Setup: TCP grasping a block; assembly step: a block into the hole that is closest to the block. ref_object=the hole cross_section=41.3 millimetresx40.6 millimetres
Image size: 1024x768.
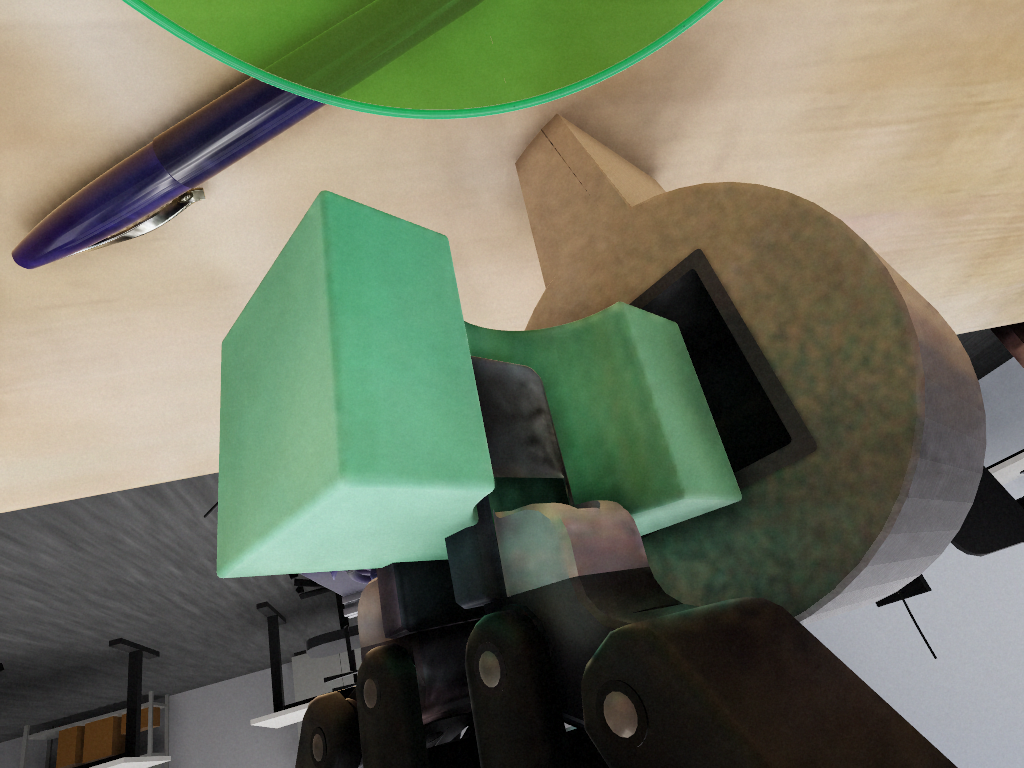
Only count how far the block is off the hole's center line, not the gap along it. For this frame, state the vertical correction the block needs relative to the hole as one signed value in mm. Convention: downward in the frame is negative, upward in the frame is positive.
+9 mm
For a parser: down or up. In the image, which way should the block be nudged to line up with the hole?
up
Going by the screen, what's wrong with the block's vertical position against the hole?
It's low
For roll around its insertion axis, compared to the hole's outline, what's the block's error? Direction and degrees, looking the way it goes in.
Clockwise 6°
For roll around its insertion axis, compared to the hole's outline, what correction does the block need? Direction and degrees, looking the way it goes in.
Counterclockwise 6°
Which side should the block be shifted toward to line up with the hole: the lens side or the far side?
the lens side
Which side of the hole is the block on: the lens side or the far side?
the far side
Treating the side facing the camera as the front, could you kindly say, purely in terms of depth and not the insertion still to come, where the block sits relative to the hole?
Behind it
